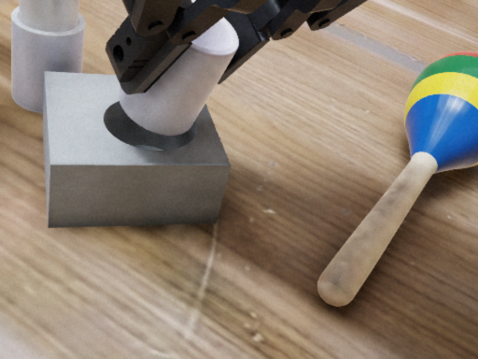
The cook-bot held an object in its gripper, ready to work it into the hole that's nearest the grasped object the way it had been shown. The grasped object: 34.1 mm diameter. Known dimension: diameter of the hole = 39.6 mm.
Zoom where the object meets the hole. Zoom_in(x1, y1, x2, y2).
zoom_in(60, 30, 230, 200)
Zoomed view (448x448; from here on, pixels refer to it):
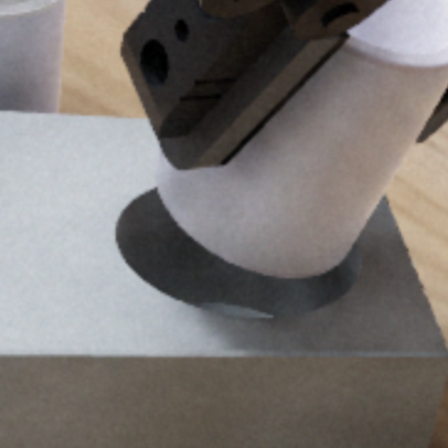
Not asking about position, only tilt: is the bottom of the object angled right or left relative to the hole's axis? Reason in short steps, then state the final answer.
Bottom at (254, 201)
20 mm back along its center line: (303, 108)
If it were straight, that would be at (271, 91)
The difference has a component of 34.1 px right
At about 6.62 px/mm, that's 34.1 / 6.62 = 5.2 mm
Its top leans asin(5.2 / 20) = 15° that way, so its bottom points left
So: Left
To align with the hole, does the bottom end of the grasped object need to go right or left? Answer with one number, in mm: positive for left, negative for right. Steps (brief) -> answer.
Bottom at (254, 201), hole at (240, 243)
Gap along the axis ≈ 7.2 mm
Pushed straight in, it lands at (248, 239)
Its miss has a component of 7.8 px right
Scale that way ≈ 6.24 px/mm
Offset = 7.8 / 6.24 = 1.2 mm
So: +1.2
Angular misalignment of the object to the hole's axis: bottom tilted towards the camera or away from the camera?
Away
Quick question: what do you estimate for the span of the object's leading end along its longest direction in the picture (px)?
215
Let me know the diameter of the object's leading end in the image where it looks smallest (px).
128
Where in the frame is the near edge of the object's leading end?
(241, 269)
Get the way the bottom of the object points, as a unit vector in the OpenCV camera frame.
[-0.46, 0.63, 0.63]
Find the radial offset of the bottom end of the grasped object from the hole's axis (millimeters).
2.2
